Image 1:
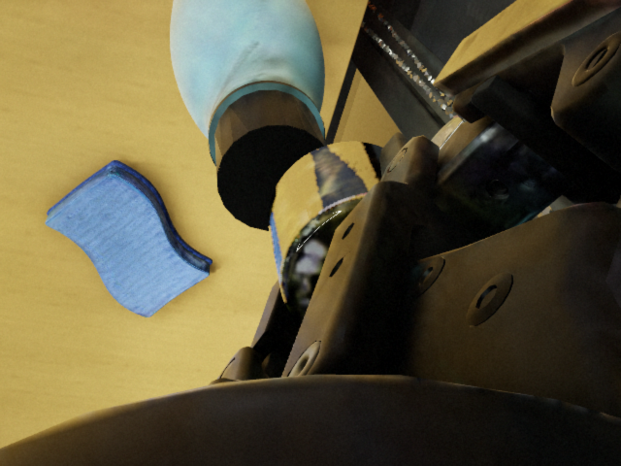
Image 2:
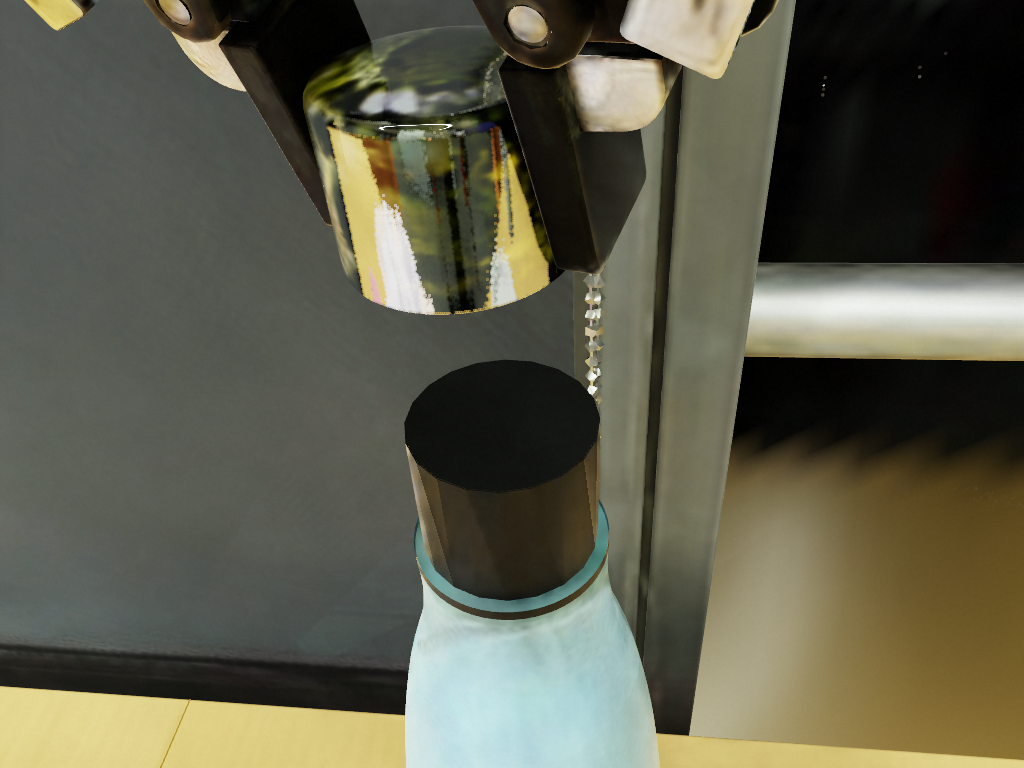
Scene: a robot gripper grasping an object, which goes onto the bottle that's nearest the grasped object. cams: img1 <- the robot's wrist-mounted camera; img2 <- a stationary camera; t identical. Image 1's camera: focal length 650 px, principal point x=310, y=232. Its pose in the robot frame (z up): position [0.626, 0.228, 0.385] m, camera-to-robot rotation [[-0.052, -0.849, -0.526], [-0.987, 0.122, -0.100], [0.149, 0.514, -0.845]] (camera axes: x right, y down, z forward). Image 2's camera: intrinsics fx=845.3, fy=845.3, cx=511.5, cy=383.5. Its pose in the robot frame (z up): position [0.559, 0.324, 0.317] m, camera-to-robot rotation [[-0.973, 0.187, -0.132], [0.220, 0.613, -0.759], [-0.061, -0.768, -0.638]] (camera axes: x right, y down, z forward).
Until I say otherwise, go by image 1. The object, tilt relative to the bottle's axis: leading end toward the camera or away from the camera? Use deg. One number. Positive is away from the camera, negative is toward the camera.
1
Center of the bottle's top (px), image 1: x=276, y=180
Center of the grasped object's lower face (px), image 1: x=345, y=213
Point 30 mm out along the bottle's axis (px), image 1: x=289, y=235
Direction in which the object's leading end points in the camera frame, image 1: [-0.15, -0.50, 0.85]
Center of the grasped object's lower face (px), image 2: x=460, y=248
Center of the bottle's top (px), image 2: x=501, y=419
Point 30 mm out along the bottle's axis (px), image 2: x=487, y=270
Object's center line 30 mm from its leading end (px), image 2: x=437, y=65
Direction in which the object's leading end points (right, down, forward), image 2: [0.07, 0.76, 0.64]
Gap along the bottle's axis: 26 mm
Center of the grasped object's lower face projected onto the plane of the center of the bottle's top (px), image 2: x=474, y=369
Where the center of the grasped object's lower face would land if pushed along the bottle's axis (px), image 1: x=327, y=168
